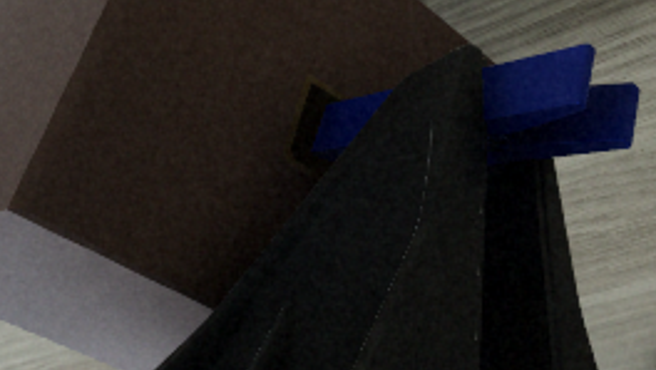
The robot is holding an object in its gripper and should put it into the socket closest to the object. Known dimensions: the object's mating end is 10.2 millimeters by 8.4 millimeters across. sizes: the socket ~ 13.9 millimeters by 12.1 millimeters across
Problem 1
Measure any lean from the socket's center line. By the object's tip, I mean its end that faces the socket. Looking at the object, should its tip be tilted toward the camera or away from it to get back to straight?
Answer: toward
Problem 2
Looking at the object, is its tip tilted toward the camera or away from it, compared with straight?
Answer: away
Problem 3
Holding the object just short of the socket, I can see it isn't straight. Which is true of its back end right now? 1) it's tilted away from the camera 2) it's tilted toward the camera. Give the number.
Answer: 2
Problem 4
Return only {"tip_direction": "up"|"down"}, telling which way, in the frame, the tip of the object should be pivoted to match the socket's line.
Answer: {"tip_direction": "down"}
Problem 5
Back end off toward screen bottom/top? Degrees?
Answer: Toward screen bottom, 2°
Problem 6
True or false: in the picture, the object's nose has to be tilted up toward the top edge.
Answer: False
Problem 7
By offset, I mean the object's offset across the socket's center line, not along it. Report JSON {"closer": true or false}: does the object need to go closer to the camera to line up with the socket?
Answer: {"closer": false}
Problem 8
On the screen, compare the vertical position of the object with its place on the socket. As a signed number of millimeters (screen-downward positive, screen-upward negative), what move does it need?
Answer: -0.7 mm
